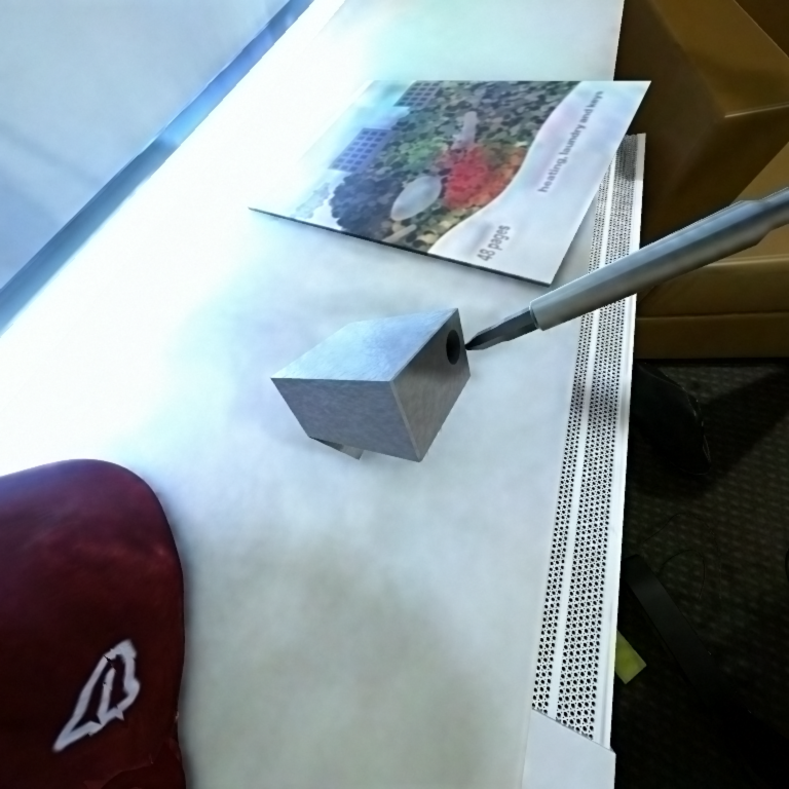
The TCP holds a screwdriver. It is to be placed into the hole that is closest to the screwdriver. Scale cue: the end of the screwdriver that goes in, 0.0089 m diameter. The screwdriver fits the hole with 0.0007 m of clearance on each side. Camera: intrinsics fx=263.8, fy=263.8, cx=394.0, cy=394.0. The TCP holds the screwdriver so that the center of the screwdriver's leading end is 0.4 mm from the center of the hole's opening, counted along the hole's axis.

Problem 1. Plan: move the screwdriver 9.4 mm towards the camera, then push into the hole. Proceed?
Not yet. Tilt the screwdriver's rear end 20° down in the image, pivoting on its leading end. Then make that move, and guide it straight in.
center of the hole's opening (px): [453, 347]
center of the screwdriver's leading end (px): [466, 347]
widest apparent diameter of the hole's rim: 35 px
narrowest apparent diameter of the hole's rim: 14 px
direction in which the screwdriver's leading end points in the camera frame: [-0.74, 0.29, 0.61]
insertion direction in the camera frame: [-0.81, -0.05, 0.58]
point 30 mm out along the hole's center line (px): [575, 341]
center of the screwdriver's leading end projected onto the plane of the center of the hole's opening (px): [465, 347]
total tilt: 20°
